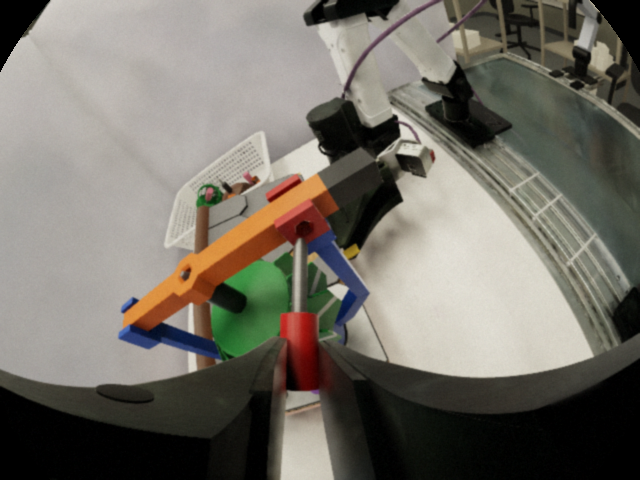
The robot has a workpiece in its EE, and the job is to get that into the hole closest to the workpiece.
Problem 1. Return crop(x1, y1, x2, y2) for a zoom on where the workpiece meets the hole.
crop(230, 190, 360, 320)
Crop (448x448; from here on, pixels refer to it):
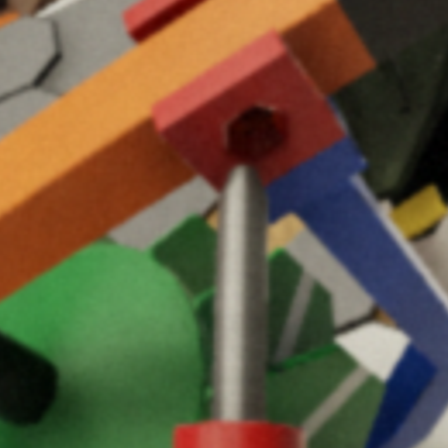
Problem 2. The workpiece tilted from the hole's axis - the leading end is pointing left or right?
right
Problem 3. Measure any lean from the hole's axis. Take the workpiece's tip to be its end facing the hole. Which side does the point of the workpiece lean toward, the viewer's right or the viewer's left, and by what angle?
The viewer's right, 21°
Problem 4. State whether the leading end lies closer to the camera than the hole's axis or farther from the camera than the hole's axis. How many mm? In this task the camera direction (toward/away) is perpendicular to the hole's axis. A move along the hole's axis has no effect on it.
2.3 mm farther
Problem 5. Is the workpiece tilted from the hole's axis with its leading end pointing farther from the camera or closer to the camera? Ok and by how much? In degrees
13° closer
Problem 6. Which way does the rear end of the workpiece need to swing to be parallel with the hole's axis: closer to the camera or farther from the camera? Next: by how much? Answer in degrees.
13° closer
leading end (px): (244, 170)
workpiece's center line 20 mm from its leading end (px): (240, 327)
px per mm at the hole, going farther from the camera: 5.6
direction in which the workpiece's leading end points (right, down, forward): [-0.01, -0.90, 0.44]
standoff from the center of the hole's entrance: 2.6 mm
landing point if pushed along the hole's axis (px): (238, 155)
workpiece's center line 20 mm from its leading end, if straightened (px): (295, 297)
